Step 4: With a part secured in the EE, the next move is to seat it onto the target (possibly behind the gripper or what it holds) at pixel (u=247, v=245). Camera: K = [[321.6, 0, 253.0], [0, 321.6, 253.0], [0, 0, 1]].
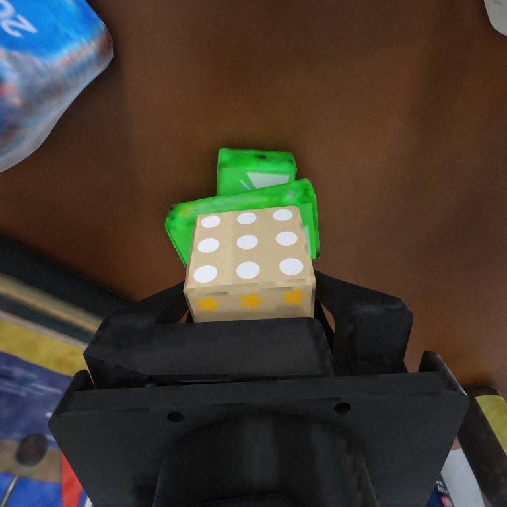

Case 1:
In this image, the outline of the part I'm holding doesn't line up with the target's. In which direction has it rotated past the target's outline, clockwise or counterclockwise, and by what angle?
Clockwise, 6°.

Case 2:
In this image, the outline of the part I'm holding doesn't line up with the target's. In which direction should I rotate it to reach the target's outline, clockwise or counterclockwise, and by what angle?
Counterclockwise, 6°.

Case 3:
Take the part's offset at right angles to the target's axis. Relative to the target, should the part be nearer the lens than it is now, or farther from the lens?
Farther

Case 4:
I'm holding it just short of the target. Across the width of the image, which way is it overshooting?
To the right.

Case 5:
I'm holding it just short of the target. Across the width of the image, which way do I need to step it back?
To the left.
